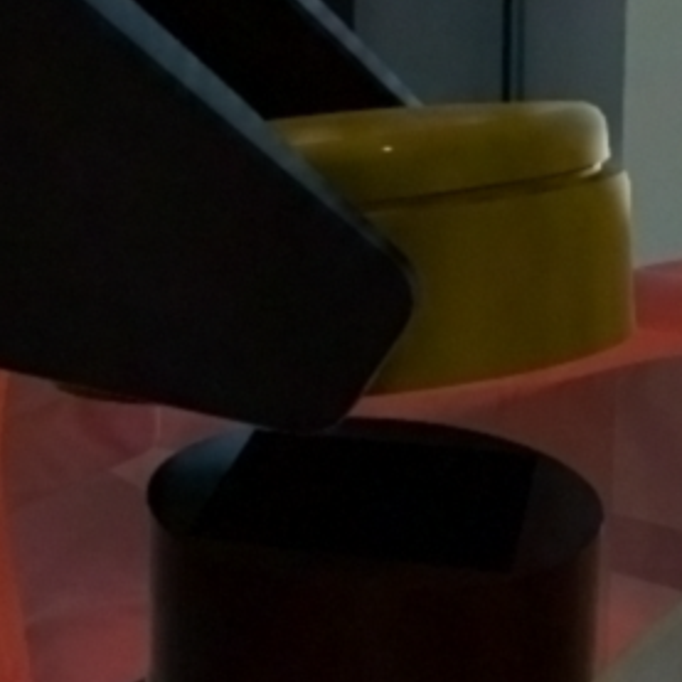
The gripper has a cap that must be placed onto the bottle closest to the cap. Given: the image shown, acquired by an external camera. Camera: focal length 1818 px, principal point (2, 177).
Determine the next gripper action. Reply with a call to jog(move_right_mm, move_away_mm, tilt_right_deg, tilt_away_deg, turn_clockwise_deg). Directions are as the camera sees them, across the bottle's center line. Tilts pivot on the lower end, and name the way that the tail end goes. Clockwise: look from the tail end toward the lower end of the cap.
jog(2.5, -0.1, 7, -9, 0)
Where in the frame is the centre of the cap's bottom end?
(334, 347)
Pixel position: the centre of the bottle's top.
(369, 492)
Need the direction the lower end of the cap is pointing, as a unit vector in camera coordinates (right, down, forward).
[0.12, 0.99, 0.04]
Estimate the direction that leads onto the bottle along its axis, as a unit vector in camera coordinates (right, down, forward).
[0.03, 0.98, 0.21]
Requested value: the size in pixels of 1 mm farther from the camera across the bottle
5.4
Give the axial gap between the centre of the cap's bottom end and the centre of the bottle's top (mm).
11 mm
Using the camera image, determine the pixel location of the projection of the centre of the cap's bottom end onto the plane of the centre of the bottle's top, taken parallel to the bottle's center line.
(333, 490)
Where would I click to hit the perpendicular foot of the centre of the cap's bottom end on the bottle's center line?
(371, 348)
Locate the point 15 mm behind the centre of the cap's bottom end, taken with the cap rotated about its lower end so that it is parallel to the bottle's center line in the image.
(335, 133)
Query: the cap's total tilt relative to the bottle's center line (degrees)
11°
